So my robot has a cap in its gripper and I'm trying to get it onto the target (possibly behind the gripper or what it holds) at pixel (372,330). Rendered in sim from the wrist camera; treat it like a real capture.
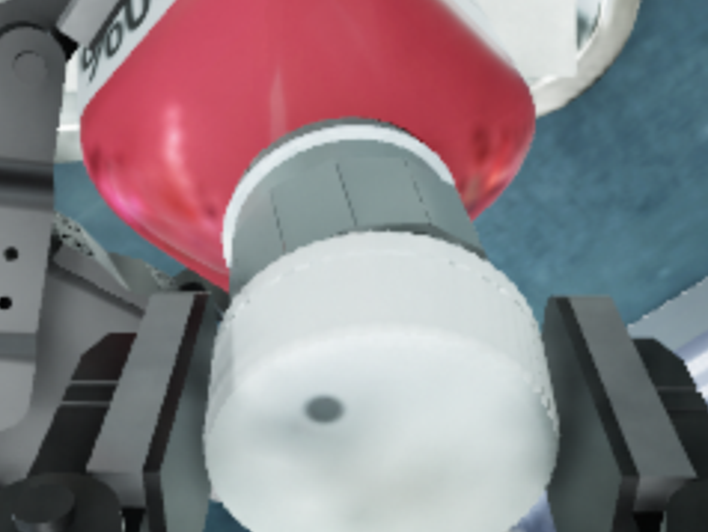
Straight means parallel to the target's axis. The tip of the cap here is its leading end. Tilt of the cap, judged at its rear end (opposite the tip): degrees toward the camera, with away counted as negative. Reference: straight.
6.0°
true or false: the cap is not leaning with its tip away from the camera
false
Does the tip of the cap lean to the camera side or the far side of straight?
It leans to the far side, by 6.0°.
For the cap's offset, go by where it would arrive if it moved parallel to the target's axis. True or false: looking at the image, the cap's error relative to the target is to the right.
False
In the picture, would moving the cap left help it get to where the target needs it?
No
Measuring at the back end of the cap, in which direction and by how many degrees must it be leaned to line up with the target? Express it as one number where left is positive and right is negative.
-8.9°
